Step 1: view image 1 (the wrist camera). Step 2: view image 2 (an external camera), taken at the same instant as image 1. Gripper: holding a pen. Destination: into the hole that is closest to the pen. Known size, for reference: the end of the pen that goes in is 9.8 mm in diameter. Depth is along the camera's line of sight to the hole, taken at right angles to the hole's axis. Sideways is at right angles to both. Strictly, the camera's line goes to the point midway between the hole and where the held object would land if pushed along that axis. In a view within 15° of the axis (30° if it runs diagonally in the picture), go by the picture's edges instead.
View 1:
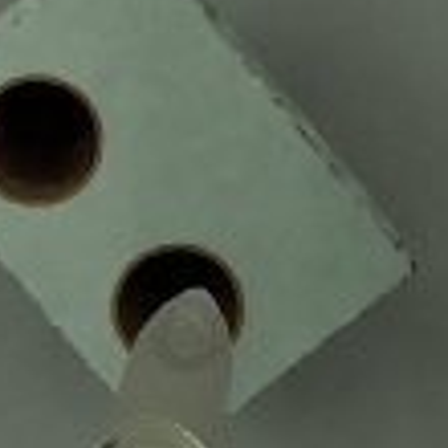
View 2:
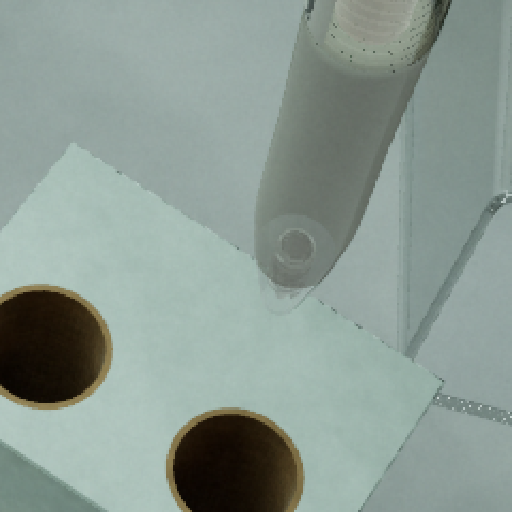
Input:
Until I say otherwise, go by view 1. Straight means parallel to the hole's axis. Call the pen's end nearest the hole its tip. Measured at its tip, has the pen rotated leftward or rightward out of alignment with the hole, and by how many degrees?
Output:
Rightward, 6°
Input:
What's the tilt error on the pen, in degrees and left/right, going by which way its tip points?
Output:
6° right
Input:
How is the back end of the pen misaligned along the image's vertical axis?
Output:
Tilted down
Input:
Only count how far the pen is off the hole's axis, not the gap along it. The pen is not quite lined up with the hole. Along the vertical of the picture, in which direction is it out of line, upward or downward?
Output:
Upward
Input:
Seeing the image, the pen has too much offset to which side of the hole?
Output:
The right
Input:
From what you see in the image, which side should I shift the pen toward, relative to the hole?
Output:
The left
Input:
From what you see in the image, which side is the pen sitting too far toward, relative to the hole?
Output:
The right
